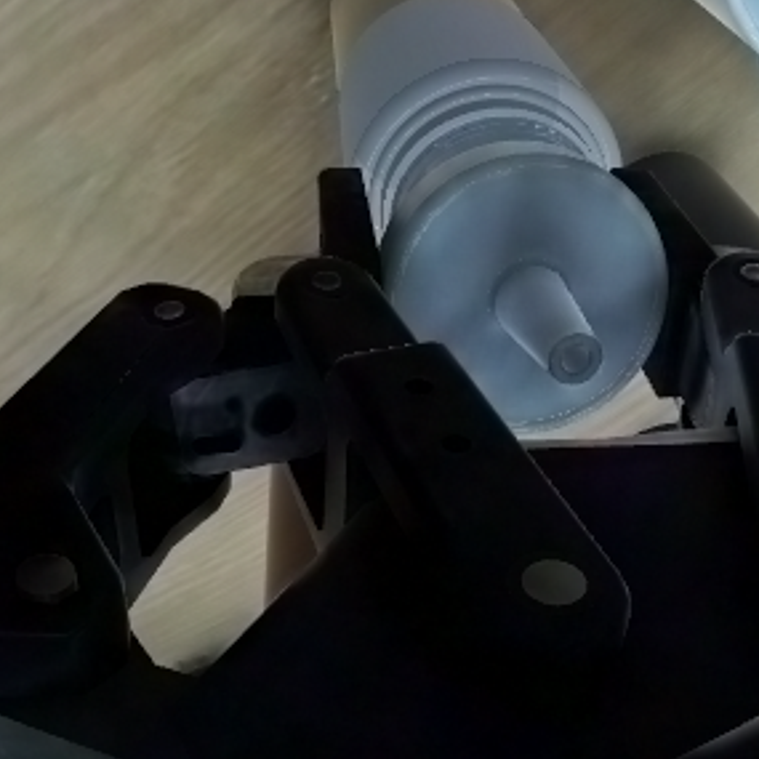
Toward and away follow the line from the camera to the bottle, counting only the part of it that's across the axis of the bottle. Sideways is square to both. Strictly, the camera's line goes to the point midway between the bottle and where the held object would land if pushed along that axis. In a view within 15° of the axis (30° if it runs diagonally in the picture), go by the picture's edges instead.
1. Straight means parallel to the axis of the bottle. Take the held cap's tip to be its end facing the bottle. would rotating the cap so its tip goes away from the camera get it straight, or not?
no
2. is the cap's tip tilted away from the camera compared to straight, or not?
yes
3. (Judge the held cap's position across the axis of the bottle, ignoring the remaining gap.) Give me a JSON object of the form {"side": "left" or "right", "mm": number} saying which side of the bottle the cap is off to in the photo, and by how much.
{"side": "left", "mm": 1}
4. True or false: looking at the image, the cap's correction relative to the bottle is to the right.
True
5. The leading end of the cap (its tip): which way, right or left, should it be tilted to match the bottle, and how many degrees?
Right, 6.1°
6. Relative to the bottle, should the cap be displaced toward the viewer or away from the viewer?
Away from the viewer
